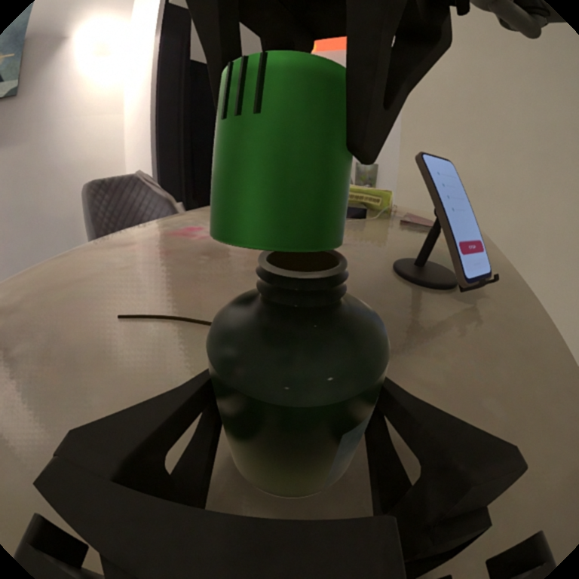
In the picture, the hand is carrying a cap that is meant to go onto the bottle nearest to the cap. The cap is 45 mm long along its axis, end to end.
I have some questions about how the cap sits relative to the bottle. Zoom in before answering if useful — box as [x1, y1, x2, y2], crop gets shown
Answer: [170, 0, 470, 300]
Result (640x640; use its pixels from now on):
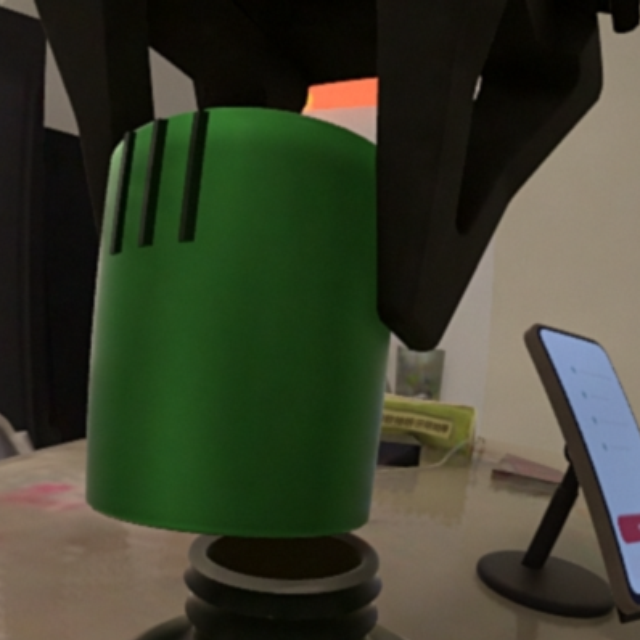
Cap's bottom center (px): (227, 504)
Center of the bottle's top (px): (284, 545)
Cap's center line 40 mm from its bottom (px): (254, 204)
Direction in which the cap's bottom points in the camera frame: [-0.09, 0.93, 0.37]
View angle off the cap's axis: 79.7 degrees
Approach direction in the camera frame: [-0.03, 0.89, 0.46]
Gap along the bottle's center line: 5 mm
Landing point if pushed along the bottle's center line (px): (227, 540)
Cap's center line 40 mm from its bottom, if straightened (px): (233, 194)
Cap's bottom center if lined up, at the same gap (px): (286, 509)

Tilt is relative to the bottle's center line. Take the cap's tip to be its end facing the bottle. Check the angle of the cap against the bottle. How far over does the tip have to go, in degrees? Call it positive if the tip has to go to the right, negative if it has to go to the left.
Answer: +3.4°

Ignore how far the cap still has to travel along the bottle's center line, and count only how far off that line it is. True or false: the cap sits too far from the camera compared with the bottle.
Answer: True

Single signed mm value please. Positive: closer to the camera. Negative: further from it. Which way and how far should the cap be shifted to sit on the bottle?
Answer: 2

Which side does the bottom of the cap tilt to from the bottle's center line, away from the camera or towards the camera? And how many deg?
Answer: Towards, 5.8 degrees
